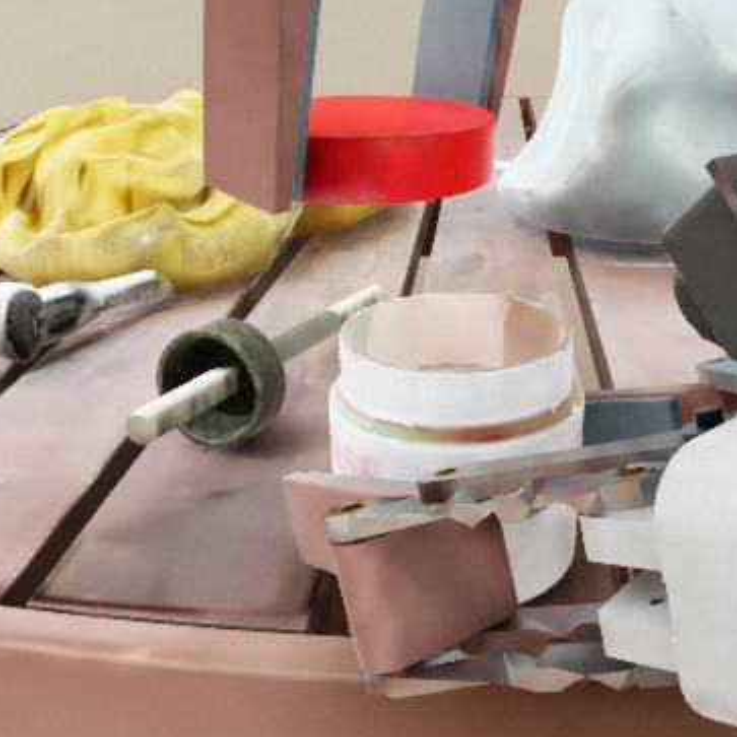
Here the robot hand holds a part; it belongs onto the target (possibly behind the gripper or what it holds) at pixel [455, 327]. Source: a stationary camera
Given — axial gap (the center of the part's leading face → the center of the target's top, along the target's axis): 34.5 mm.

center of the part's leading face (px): x=361, y=172
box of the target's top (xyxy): [338, 291, 570, 373]
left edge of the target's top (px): x=338, y=331
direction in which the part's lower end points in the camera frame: [0.01, 0.94, 0.35]
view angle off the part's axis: 77 degrees
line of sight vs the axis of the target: 70 degrees
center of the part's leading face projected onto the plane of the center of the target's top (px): x=368, y=325
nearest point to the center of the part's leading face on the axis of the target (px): x=453, y=171
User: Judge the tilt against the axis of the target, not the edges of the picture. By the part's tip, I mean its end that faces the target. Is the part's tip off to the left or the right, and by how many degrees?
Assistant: The left, 2°
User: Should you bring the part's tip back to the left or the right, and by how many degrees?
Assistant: The right, 2°
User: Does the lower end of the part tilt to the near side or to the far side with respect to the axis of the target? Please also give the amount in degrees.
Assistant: far side, 2 degrees
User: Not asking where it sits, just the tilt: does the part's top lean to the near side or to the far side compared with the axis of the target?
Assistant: near side
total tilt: 3 degrees
